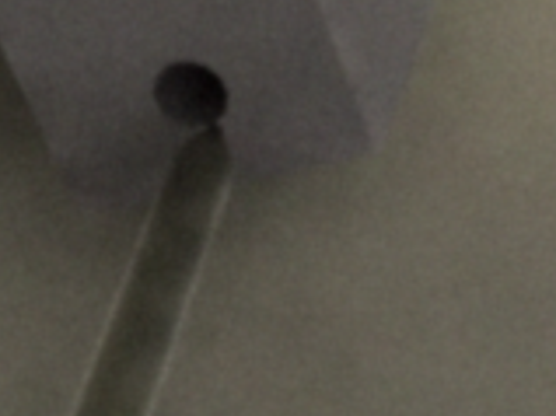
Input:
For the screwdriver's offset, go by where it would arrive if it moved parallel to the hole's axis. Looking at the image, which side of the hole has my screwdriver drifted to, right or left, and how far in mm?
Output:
Right, 3.1 mm
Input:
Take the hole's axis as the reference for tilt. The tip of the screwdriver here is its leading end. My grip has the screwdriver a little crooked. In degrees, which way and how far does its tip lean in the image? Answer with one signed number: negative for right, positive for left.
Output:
2°
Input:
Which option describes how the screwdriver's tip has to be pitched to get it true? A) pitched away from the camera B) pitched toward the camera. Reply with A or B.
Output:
B
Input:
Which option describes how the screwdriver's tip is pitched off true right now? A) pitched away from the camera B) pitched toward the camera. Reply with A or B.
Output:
A
